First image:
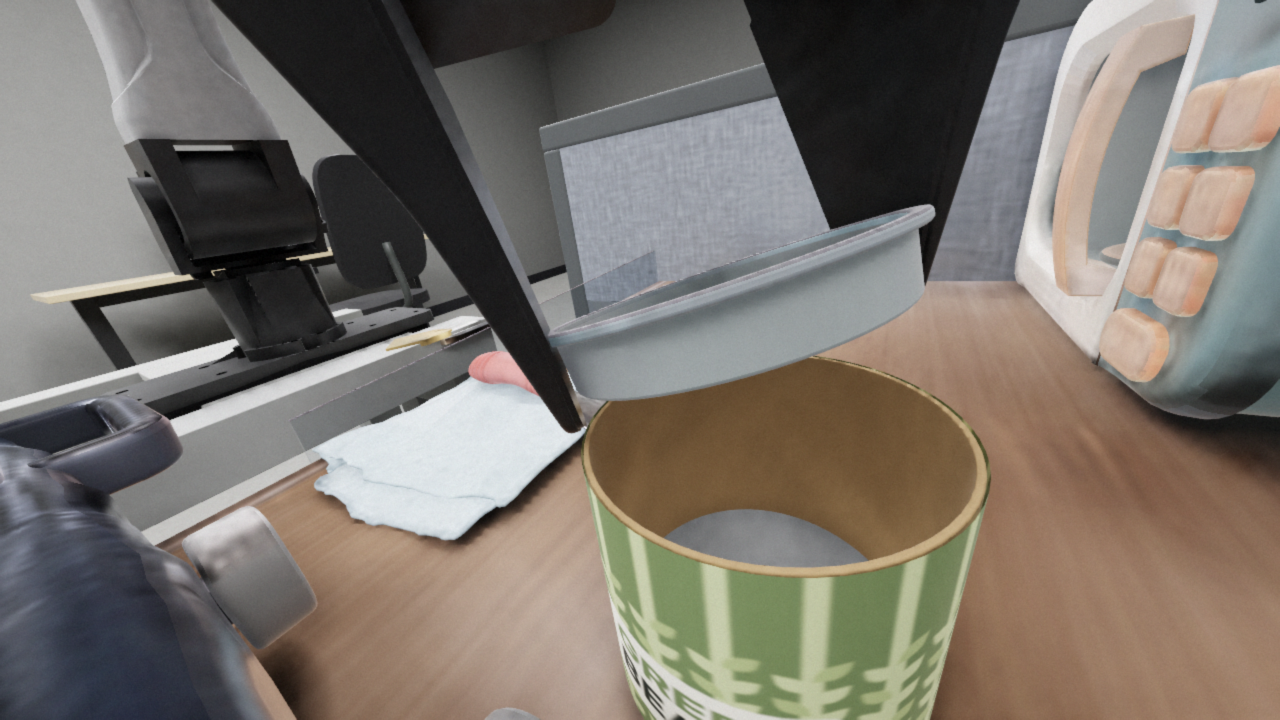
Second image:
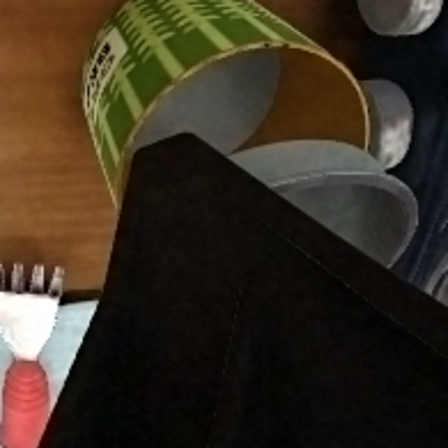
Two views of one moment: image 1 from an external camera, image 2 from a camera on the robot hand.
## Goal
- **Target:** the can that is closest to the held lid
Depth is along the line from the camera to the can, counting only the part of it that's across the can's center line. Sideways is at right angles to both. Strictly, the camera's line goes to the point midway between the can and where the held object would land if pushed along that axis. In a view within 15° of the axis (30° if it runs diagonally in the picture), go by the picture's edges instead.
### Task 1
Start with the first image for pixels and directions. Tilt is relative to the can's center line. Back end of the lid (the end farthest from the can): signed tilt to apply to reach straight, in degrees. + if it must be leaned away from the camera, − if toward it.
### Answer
-8°
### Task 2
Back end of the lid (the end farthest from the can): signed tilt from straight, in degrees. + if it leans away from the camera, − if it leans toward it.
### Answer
8°
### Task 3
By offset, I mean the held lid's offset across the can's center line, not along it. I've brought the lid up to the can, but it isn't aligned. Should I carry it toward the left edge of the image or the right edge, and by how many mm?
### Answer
The right edge, 4.3 mm
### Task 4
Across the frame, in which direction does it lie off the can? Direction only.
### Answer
left
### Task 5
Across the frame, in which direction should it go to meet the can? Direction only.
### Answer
right
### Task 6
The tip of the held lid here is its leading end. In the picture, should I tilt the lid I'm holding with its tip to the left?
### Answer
Yes
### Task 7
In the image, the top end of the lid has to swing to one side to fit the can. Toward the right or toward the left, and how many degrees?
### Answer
Toward the right, 14°
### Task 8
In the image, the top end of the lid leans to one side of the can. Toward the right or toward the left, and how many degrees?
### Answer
Toward the left, 14°
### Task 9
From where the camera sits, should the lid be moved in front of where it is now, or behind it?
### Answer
in front
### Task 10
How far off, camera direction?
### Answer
6.7 mm too far from the camera.
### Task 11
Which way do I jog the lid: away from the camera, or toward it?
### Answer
toward
